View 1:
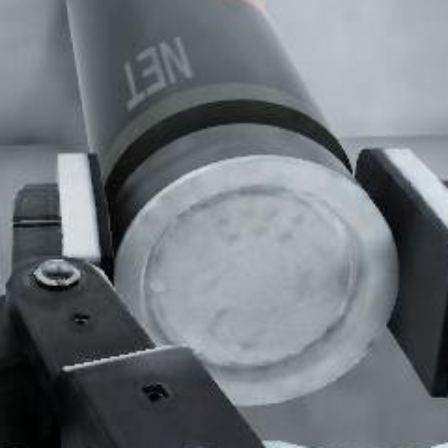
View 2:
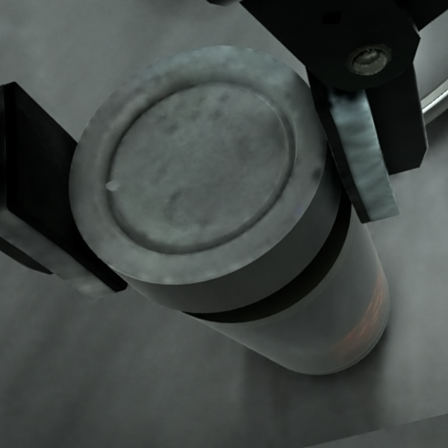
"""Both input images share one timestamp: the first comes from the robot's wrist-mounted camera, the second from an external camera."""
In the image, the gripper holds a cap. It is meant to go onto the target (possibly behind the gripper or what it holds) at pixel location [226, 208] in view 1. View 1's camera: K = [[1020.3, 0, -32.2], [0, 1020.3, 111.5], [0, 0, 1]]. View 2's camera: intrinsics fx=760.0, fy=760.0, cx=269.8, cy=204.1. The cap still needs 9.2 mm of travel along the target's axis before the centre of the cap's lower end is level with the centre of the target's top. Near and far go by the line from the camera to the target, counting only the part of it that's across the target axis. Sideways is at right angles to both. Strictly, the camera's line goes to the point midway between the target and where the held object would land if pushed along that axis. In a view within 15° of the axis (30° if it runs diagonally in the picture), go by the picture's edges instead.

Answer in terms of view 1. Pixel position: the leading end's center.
(234,245)
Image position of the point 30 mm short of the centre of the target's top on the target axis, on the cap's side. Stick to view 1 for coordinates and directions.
(268,337)
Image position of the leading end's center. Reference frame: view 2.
(218,194)
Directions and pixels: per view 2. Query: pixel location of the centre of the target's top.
(236,207)
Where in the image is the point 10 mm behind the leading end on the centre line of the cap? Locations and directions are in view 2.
(197,164)
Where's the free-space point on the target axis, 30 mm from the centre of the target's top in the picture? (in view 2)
(176,143)
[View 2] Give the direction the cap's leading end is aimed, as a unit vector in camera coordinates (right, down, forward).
[0.26, 0.45, 0.86]
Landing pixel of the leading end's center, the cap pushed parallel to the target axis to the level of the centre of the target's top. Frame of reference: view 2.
(234,210)
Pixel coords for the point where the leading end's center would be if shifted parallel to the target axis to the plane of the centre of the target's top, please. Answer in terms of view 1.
(223,210)
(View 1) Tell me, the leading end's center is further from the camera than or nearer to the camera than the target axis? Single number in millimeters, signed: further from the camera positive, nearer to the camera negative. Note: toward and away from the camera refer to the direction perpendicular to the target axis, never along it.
0
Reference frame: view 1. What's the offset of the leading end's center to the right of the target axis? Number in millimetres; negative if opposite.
-1
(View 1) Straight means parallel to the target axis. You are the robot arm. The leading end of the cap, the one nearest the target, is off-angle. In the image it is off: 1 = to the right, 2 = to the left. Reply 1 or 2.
2
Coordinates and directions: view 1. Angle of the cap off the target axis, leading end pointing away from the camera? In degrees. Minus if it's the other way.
9
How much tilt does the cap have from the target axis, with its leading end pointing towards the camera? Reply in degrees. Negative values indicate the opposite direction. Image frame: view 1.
-9
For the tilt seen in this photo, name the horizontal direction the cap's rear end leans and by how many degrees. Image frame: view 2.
Left, 2°
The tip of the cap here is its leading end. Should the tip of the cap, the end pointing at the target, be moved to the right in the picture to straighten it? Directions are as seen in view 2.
No
